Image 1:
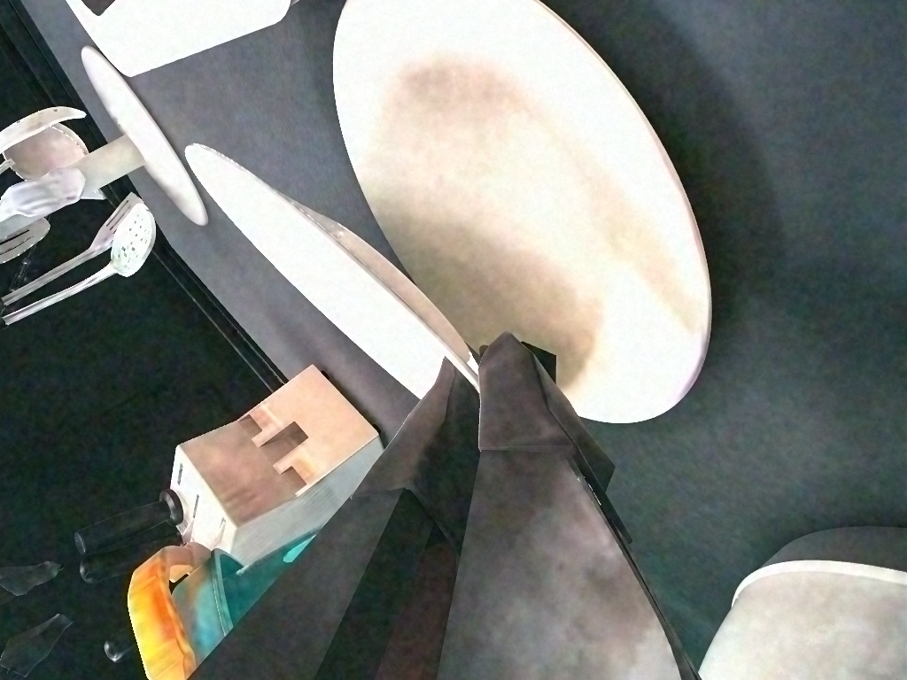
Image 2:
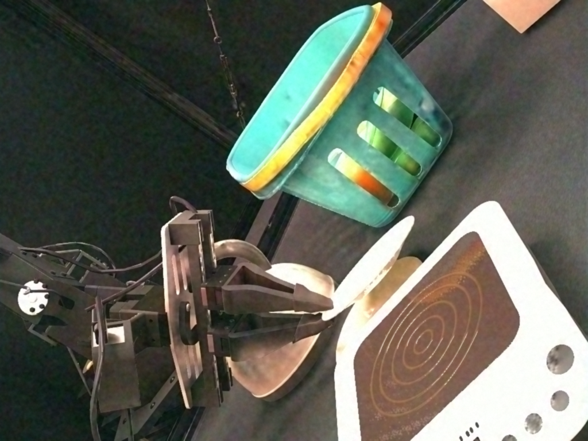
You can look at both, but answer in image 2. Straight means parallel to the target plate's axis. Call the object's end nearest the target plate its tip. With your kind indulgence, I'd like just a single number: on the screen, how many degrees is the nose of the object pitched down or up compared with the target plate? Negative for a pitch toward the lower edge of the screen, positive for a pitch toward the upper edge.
-7°
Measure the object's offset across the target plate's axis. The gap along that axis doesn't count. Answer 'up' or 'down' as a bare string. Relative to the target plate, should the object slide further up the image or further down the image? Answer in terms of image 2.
down
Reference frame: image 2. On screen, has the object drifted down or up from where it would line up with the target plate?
Up
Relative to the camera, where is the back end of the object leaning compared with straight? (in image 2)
Away from the camera
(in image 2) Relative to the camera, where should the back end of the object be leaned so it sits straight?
Toward the camera
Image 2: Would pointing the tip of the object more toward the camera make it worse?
Yes
